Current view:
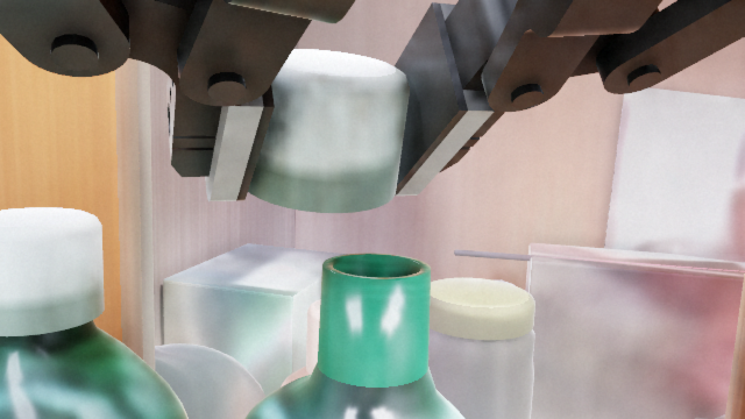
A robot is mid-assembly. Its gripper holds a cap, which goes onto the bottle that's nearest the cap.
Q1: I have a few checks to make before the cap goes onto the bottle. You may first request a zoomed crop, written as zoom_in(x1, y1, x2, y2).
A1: zoom_in(140, 10, 490, 360)
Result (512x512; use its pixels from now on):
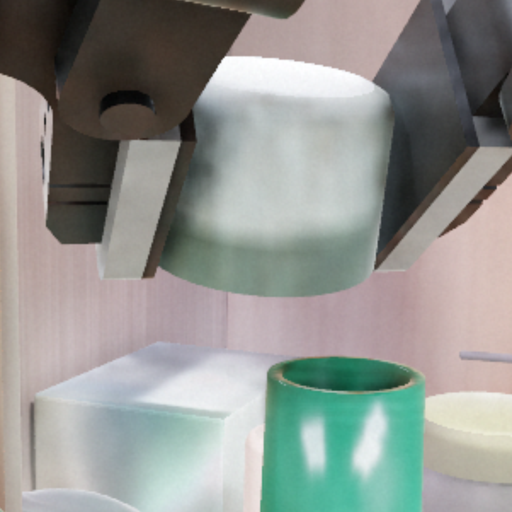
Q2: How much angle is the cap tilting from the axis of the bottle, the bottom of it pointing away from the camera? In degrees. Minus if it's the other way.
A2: 13
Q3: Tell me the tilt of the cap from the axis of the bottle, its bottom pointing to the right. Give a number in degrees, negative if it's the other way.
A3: -4
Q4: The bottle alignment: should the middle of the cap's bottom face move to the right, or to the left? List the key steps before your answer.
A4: Bottom at [261, 251], bottle at [346, 374]
Gap along the axis ≈ 16.5 mm
Pushed straight on, it lands at [258, 369]
Its miss has a component of 87.8 px to the left
Scale that way ≈ 7.2 px/mm
Offset = 87.8 / 7.2 = 12.2 mm
Answer: Right
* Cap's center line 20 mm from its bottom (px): [274, 106]
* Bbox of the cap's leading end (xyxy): [146, 214, 373, 297]
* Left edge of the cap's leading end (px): [147, 240]
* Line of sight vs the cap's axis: 70°
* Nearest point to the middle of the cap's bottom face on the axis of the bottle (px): [351, 255]
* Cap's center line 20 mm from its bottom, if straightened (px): [265, 102]
